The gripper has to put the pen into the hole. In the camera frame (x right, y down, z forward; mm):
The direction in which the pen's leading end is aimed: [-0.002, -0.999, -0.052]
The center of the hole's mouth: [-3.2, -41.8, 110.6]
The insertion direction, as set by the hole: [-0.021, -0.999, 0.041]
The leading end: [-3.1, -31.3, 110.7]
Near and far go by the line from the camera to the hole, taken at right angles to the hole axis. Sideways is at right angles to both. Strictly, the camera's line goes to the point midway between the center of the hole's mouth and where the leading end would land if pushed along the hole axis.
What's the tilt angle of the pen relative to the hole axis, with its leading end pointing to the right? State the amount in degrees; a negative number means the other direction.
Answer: 1
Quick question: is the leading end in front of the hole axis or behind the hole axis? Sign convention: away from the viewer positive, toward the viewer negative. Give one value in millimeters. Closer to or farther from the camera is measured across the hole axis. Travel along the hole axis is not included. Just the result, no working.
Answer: 1
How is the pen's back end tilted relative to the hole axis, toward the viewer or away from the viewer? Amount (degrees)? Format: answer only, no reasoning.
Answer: away, 5°
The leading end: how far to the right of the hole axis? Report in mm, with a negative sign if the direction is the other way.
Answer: 0
